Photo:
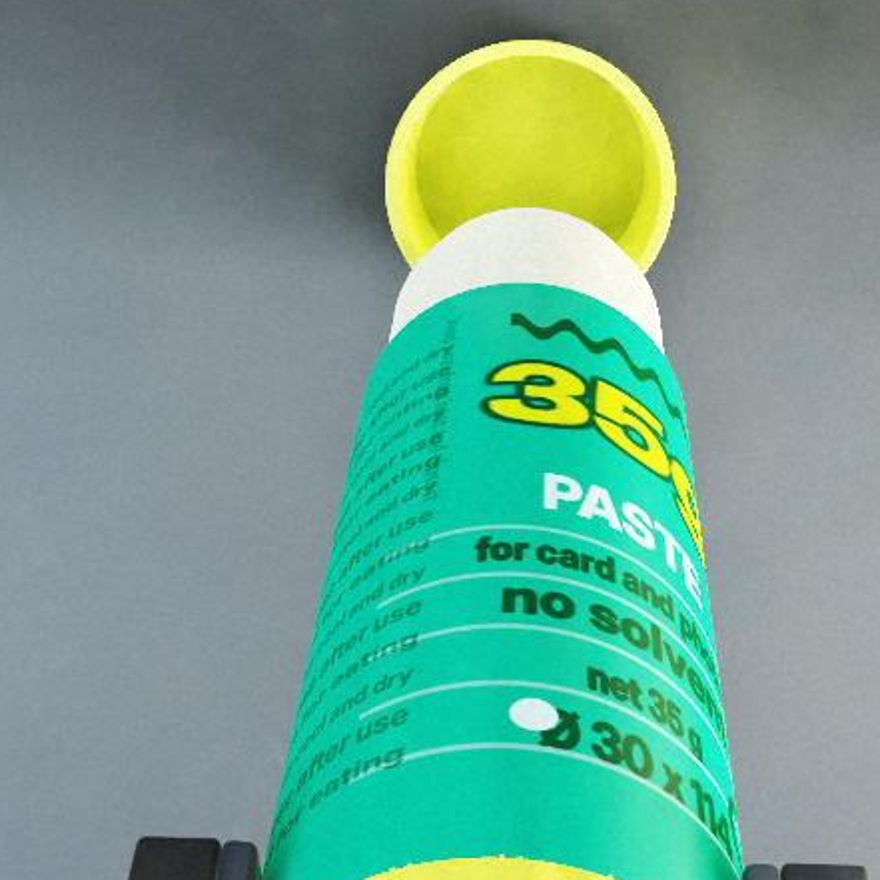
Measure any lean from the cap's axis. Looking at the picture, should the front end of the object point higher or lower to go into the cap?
lower
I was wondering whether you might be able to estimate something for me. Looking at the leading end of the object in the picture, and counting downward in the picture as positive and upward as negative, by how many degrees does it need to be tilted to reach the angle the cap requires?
+17°
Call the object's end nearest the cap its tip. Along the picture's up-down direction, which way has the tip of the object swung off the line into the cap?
Upward
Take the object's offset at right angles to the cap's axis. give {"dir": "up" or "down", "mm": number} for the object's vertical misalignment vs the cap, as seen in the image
{"dir": "down", "mm": 13}
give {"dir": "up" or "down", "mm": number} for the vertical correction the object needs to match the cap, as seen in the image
{"dir": "up", "mm": 13}
